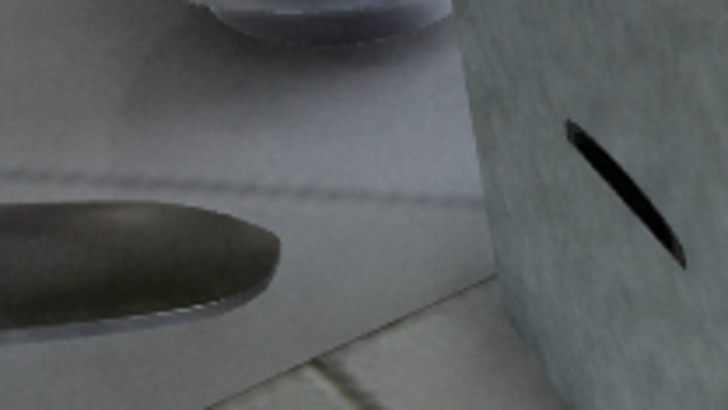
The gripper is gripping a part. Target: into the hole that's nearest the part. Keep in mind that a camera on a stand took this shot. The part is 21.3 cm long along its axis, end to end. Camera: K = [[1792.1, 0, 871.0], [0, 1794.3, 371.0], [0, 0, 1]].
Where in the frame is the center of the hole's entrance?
x=621, y=182
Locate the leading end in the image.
x=276, y=244
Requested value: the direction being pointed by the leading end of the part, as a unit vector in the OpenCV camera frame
[0.81, -0.12, 0.58]
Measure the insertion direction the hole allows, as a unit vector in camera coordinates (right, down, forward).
[0.87, -0.30, 0.39]
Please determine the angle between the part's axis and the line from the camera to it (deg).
73 deg
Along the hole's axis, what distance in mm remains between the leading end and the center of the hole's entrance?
28.5 mm
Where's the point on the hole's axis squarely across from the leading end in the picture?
x=292, y=274
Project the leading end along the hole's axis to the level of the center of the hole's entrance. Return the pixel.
x=599, y=156
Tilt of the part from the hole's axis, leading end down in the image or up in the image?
down
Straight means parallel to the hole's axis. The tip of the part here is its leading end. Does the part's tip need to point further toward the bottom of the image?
No
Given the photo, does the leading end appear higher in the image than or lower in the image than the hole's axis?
higher
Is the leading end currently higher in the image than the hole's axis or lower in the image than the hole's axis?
higher
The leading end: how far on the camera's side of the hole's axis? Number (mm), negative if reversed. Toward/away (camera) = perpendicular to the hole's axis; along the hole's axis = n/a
-3.9
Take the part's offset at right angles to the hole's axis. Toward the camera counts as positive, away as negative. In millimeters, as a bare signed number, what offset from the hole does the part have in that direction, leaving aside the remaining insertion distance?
-3.9
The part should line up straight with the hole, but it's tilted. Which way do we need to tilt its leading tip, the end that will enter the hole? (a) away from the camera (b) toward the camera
b
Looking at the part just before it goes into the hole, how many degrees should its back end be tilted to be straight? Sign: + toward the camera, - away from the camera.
-11°
